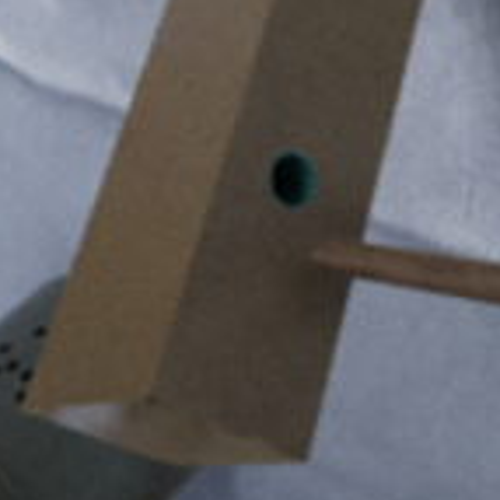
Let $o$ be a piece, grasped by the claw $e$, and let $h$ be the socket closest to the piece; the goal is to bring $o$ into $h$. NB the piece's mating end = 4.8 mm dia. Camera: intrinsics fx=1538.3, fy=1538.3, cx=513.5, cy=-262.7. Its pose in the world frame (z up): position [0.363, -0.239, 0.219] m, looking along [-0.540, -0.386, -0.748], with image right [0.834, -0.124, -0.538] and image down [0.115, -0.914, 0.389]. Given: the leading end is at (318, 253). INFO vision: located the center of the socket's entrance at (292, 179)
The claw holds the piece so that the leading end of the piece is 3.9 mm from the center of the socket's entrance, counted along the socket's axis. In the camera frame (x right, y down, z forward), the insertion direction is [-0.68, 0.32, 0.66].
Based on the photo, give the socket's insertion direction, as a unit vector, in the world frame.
[-0.88, -0.47, 0.00]

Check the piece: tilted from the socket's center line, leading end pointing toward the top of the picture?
yes

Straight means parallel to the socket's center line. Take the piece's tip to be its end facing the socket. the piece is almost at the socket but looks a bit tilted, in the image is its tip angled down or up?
its tip is angled up.

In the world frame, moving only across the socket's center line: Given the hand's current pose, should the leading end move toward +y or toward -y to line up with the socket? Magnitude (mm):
8.0 mm +y

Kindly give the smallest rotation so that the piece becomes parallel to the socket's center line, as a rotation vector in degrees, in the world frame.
[-1, 1, 14]

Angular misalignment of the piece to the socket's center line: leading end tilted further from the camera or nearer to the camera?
nearer

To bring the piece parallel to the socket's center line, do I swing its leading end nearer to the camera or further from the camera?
further

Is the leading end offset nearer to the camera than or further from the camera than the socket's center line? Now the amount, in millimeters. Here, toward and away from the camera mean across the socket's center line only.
0.3 mm nearer

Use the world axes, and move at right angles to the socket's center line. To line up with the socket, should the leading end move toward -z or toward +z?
-z

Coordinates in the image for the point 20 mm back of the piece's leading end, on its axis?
(426, 271)

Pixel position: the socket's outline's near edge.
(271, 183)

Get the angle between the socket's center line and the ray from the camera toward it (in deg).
36

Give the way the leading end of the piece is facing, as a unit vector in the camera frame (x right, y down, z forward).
[-0.77, 0.10, 0.63]

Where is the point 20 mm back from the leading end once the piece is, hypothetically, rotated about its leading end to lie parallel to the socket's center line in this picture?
(412, 237)

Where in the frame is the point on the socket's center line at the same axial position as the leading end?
(309, 175)

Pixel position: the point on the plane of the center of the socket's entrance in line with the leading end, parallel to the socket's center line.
(301, 256)
